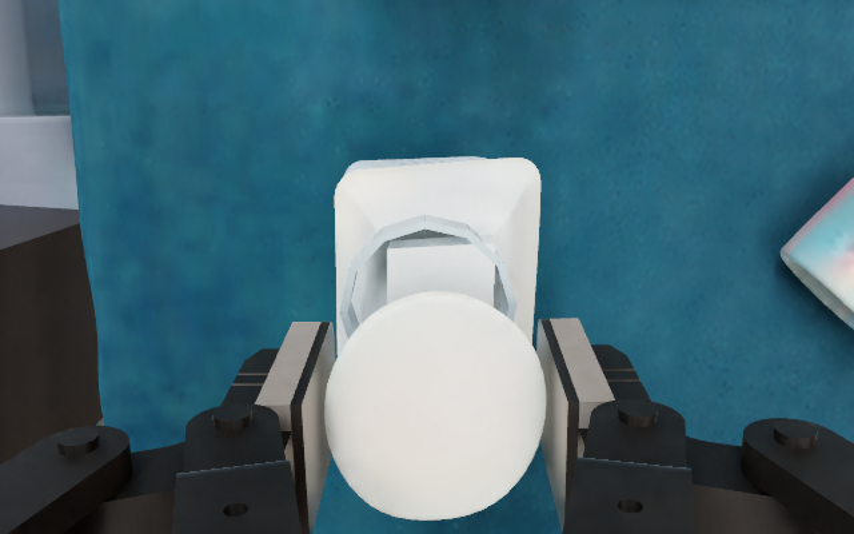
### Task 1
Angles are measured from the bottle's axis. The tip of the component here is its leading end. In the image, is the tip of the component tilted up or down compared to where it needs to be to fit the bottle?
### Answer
down

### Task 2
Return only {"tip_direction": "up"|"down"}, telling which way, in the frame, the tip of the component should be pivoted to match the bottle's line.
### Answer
{"tip_direction": "up"}

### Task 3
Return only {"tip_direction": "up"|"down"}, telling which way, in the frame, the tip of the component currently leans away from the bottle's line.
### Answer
{"tip_direction": "down"}

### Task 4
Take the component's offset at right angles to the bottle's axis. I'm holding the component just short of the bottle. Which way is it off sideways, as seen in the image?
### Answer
Right.

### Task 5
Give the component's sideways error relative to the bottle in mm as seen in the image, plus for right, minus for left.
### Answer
+1 mm

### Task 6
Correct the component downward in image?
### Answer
No

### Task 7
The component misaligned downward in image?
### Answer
Yes
